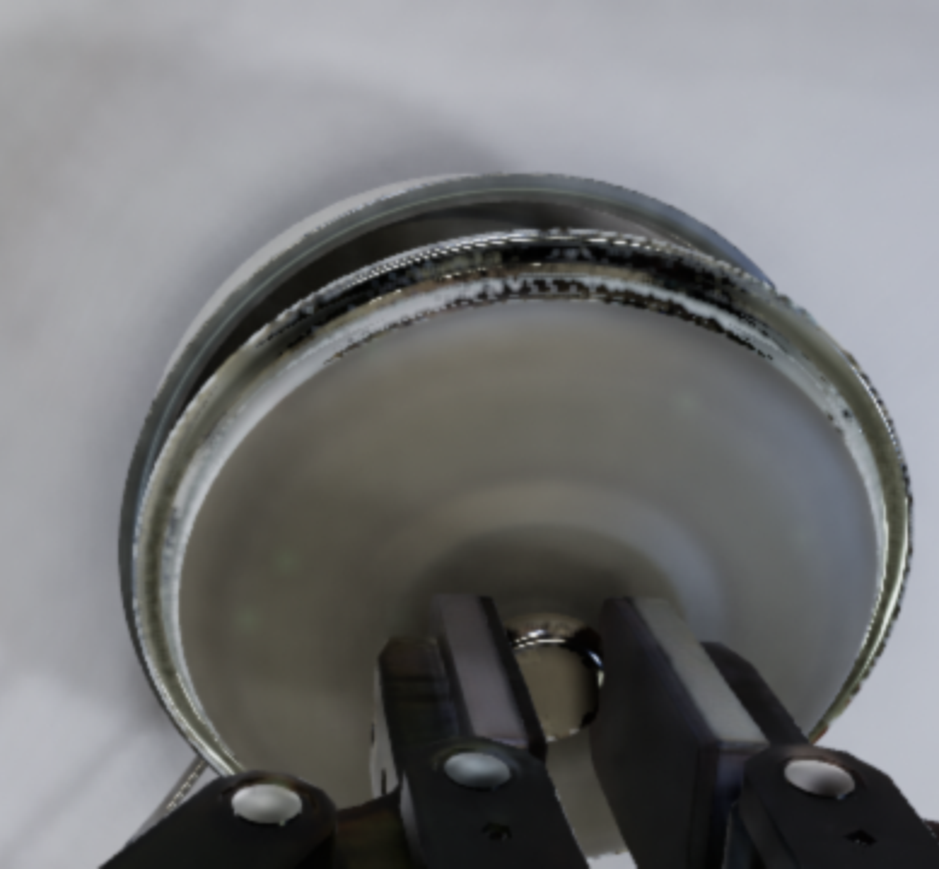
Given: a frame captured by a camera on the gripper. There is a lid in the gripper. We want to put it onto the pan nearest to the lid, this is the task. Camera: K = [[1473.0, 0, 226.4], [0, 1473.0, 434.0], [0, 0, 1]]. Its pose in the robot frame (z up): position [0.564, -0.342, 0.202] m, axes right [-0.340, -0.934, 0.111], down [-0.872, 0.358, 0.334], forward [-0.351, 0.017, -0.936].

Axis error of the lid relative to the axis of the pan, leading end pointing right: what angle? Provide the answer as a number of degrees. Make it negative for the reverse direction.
7.3
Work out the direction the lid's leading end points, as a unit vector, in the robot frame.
[0.11, -0.18, -0.98]
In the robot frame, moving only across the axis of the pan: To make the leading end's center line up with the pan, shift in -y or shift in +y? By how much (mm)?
-y, 0.5 mm
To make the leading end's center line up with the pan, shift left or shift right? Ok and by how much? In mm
Right, 0.6 mm
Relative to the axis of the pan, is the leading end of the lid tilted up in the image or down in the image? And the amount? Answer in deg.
Up, 9.6°
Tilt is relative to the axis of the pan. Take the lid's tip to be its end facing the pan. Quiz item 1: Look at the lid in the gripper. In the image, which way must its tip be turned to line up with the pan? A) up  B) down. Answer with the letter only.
B
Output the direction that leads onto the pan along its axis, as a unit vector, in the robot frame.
[0.00, 0.00, -1.00]
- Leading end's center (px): (515, 588)
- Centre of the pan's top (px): (488, 543)
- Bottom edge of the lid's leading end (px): (483, 867)
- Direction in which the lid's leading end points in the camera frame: [0.02, -0.49, 0.87]
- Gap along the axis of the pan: 14.1 mm
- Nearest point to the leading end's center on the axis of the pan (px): (519, 588)
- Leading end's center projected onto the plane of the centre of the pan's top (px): (484, 542)
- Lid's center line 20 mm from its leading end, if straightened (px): (568, 665)
